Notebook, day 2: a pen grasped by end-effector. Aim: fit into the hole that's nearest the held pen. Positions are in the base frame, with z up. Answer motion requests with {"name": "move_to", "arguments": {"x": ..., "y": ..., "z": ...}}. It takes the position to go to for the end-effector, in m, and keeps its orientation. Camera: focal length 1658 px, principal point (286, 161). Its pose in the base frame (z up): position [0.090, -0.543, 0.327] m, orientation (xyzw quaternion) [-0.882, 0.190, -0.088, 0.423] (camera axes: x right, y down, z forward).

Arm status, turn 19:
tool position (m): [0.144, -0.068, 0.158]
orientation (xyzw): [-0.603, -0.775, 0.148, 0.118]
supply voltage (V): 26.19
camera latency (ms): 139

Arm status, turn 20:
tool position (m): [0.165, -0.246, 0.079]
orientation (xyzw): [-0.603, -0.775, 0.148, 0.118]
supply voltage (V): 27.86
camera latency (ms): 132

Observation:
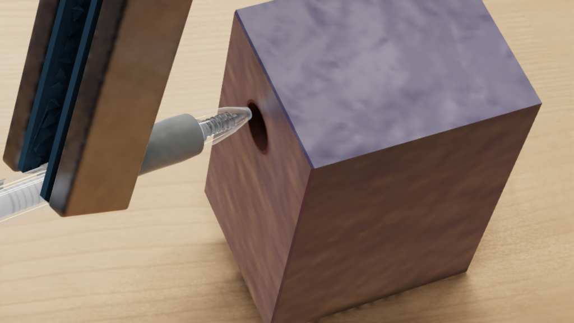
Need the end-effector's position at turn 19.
[0.144, -0.068, 0.158]
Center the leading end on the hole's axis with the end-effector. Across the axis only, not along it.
{"name": "move_to", "arguments": {"x": 0.165, "y": -0.248, "z": 0.075}}
